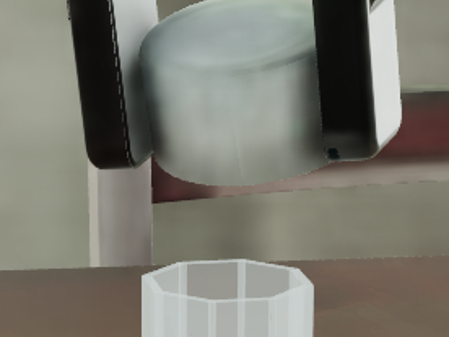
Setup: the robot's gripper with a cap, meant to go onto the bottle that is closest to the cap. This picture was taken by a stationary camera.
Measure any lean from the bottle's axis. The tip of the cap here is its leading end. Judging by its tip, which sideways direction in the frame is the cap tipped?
Right

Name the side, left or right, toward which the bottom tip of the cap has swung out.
right

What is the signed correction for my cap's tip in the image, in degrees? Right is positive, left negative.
-9°

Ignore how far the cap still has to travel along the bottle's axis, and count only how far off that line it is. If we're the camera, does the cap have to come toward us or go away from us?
away from us

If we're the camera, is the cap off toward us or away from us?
toward us

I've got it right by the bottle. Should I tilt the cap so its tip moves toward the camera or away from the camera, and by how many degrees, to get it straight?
Tip toward the camera, 12°

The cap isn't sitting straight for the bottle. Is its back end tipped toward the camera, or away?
Toward

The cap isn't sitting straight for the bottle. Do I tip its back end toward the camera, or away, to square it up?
Away

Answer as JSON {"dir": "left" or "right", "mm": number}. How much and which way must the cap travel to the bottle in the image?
{"dir": "left", "mm": 4.4}
